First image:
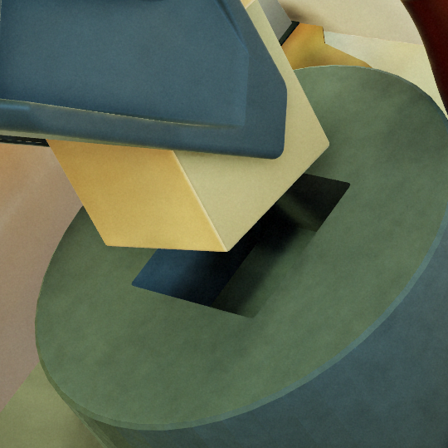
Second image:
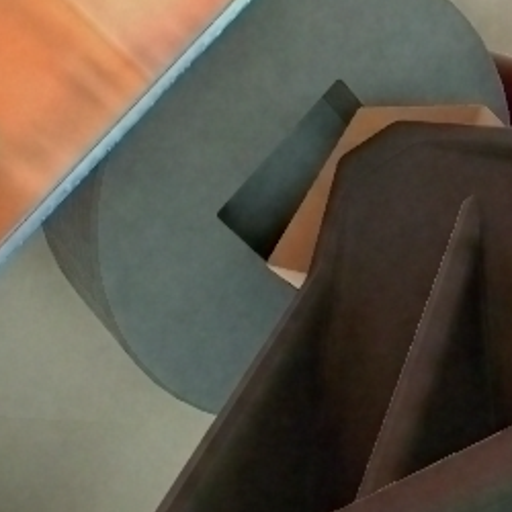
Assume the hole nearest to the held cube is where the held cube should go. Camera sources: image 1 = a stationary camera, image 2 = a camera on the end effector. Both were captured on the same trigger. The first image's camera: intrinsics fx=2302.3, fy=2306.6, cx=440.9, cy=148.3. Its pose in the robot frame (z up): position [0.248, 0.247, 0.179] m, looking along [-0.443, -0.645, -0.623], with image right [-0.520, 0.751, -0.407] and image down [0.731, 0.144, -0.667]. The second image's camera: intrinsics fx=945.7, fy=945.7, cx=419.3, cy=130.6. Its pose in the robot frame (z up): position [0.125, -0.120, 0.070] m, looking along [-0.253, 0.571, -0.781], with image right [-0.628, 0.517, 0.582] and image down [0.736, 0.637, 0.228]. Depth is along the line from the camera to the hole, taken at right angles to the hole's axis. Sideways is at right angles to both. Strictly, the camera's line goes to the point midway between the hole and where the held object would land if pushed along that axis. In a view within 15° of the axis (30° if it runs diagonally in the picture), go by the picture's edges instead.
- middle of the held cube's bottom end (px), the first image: x=218, y=196
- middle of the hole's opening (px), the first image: x=240, y=234
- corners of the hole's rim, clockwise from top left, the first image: x=227, y=157, x=352, y=183, x=253, y=318, x=129, y=285
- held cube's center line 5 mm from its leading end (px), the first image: x=205, y=171
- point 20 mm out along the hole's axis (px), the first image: x=183, y=156
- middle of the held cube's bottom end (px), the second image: x=376, y=233
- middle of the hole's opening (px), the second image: x=332, y=200
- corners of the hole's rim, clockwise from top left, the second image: x=339, y=76, x=433, y=188, x=326, y=317, x=214, y=215
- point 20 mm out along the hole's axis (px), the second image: x=399, y=238
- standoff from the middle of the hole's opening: 11 mm
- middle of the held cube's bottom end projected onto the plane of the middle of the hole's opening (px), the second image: x=340, y=212
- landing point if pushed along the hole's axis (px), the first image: x=249, y=239

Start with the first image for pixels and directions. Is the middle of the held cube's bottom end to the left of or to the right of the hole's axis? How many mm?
right, 1 mm

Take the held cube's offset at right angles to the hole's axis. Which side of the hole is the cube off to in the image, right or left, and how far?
Right, 1 mm

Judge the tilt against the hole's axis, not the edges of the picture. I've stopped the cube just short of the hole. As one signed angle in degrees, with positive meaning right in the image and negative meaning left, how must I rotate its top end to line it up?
-7°

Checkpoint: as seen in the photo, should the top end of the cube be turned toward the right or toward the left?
left

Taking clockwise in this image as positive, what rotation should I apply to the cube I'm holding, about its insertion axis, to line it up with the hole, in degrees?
+5°

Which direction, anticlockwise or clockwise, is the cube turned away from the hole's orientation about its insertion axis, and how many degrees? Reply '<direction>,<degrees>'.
anticlockwise,5

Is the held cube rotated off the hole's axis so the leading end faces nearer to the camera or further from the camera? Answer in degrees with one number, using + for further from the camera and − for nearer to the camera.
-11

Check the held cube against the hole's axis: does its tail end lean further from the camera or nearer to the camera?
further

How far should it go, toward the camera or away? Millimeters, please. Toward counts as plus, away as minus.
-3 mm

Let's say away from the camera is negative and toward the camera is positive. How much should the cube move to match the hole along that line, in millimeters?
-3 mm

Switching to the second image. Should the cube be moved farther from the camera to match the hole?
No

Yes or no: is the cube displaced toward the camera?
No
